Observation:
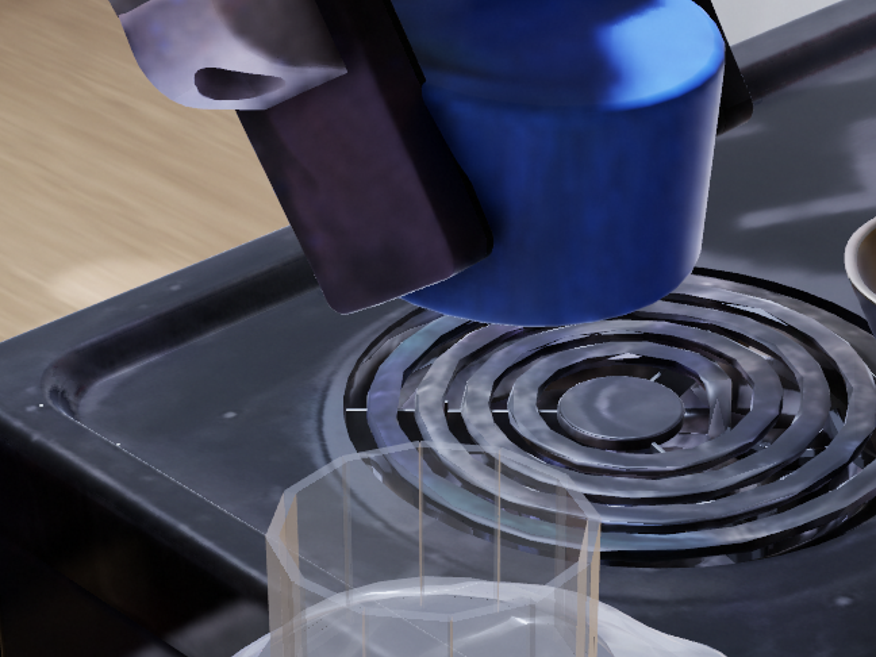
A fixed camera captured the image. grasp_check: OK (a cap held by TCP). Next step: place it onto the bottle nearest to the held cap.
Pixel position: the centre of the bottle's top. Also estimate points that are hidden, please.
(435, 526)

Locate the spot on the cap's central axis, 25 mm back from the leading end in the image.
(531, 35)

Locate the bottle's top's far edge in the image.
(437, 440)

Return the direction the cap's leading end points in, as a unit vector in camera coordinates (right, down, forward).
[-0.09, 0.84, 0.53]

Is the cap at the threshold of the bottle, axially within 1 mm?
no

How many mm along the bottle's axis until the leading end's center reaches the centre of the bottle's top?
22.2 mm

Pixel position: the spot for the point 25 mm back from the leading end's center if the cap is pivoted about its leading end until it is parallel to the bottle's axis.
(518, 30)

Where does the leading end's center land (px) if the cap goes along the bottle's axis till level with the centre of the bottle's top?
(514, 405)

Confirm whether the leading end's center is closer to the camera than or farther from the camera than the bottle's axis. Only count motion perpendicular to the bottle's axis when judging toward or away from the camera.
farther

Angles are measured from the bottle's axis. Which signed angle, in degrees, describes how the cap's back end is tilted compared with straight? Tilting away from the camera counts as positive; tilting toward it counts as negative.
-2.3°
